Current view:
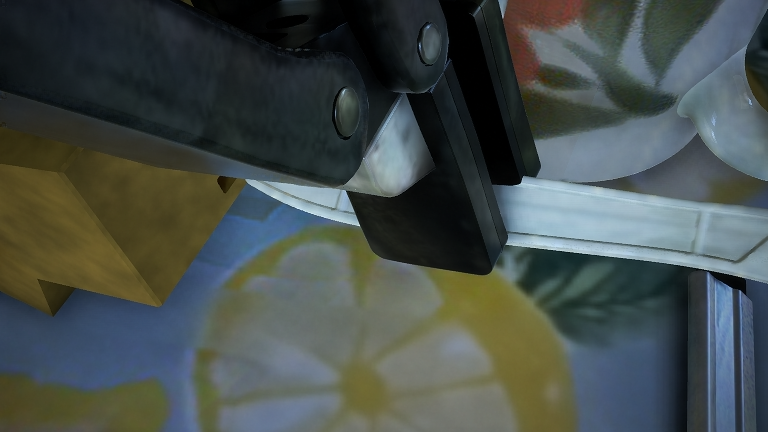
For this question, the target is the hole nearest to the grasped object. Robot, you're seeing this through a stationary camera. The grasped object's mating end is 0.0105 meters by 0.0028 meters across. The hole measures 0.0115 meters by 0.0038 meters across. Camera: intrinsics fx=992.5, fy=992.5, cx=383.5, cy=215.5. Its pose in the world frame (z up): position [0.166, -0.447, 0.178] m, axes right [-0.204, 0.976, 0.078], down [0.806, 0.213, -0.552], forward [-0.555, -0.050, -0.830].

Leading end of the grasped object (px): [248, 174]

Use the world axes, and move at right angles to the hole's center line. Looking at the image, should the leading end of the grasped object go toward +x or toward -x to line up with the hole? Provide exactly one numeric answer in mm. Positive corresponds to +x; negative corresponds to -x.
-0.6
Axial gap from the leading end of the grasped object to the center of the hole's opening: 2.2 mm

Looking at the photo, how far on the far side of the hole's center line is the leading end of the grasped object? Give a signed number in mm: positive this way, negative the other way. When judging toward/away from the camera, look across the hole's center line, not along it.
1.1

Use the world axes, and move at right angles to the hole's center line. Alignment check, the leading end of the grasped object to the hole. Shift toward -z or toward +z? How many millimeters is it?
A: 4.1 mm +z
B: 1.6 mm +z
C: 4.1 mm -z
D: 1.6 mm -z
B
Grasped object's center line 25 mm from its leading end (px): [364, 190]
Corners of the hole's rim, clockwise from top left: [248, 135], [256, 150], [224, 195], [216, 180]

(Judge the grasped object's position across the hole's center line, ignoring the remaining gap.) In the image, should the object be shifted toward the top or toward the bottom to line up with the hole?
Toward the top

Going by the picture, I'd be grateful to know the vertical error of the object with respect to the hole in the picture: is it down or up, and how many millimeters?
Down, 1.5 mm
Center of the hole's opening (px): [236, 164]

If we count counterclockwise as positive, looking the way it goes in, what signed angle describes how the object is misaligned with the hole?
25°

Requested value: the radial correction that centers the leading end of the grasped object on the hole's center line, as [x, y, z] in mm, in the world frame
[-0.6, -0.6, 1.6]

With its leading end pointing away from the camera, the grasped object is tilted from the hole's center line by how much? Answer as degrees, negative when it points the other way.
0
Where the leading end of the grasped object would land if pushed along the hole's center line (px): [239, 173]
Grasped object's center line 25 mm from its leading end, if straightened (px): [365, 190]
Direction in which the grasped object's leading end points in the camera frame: [-0.85, -0.13, 0.51]
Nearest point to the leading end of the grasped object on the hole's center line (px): [246, 166]
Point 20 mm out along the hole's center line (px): [327, 176]
